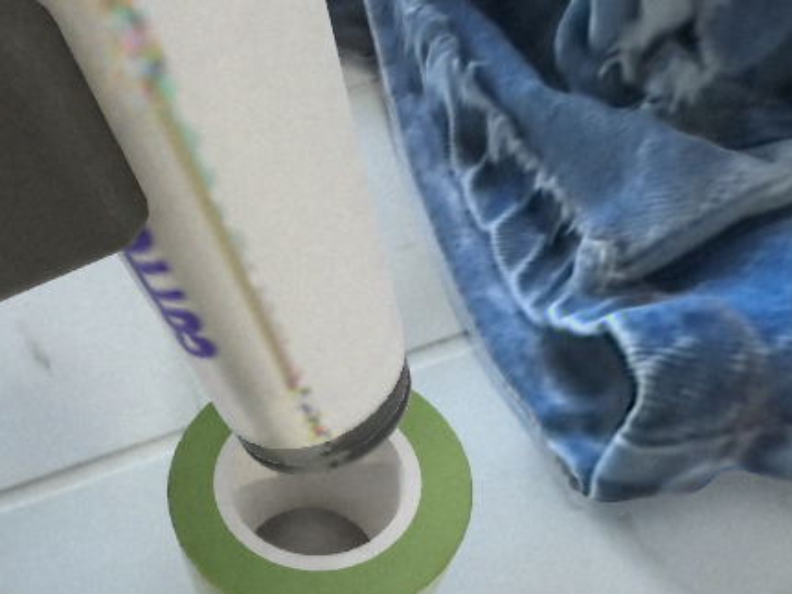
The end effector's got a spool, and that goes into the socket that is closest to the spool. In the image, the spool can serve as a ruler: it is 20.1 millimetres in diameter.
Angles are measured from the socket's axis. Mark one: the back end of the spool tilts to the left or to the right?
left

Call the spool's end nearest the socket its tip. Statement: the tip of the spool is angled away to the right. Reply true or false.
true
